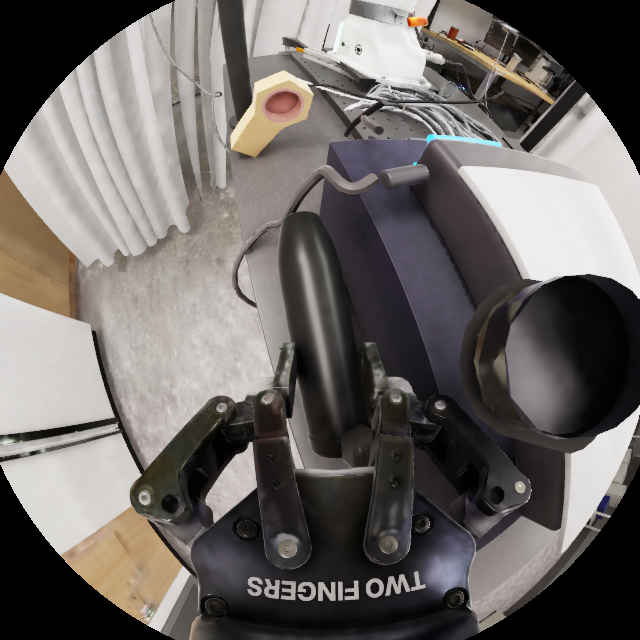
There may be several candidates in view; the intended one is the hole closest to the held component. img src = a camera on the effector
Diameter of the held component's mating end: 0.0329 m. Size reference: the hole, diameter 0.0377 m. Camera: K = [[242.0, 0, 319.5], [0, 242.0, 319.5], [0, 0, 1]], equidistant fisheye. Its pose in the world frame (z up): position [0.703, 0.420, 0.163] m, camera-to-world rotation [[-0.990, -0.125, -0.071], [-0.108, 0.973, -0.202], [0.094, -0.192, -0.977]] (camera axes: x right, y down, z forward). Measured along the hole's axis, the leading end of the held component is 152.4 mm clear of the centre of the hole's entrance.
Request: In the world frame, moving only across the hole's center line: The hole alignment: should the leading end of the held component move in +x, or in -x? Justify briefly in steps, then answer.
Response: Move right ≈ 12.9 mm, along [-0.92, -0.34, 0.21]
Move away from the camera ≈ 0.8 mm, along [-0.20, -0.07, -0.98]
x: 12.9 × -0.92 + 0.8 × -0.2 = -12.0 mm
So: -x
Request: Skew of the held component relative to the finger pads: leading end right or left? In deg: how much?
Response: Left, 10°
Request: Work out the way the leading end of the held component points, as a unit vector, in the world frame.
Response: [0.30, -0.95, 0.13]
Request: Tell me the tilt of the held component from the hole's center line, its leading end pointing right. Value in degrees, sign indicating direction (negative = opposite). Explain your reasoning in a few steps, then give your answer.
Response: Leading end at (300, 219)
50 mm back along its center line: (313, 291)
If it were straight, that would be at (318, 288)
The difference has a component of 6.1 px left
At about 1.67 px/mm, that's 6.1 / 1.67 = 3.7 mm
Its rear end leans asin(3.7 / 50) = 4° that way, so its leading end points right
So: 4
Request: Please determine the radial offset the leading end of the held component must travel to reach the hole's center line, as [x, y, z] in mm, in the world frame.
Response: [-12.0, -4.4, 1.9]
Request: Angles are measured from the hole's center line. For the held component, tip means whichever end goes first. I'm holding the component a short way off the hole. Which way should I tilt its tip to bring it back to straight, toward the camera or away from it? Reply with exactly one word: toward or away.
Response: away
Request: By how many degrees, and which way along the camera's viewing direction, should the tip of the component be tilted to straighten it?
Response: 7° away from the camera
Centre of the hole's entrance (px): (283, 106)
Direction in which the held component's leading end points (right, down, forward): [-0.18, -0.98, 0.05]
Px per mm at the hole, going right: 1.0
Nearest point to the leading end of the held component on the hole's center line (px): (319, 214)
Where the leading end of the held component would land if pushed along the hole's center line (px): (270, 109)
